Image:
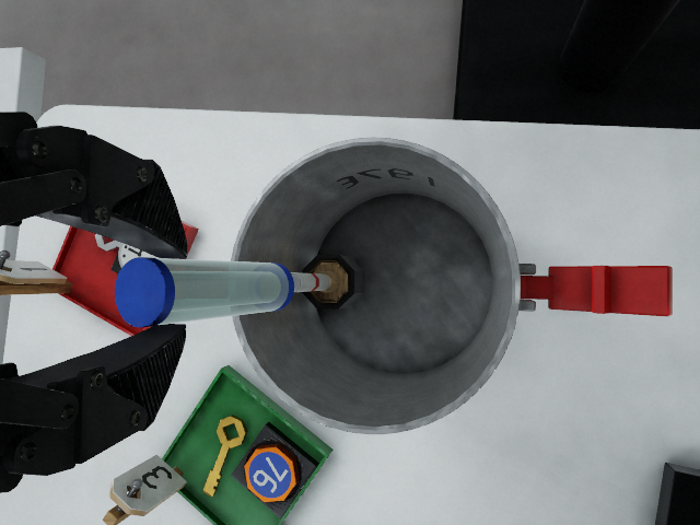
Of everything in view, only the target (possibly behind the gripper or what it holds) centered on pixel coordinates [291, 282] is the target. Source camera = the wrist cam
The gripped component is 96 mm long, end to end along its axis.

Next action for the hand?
Tilt the gripped component's rear end 11° nearer to the camera, pivoting on its leading end. Move the gripped component 0.23 cm toward the top of the picture and 0.58 cm nearer to the camera. Then push it straight on.
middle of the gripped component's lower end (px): (273, 286)
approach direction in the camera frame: [0.23, 0.04, 0.97]
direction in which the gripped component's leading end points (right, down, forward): [0.41, 0.02, 0.91]
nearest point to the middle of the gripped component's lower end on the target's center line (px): (283, 282)
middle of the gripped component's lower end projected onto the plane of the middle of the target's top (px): (282, 286)
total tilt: 11°
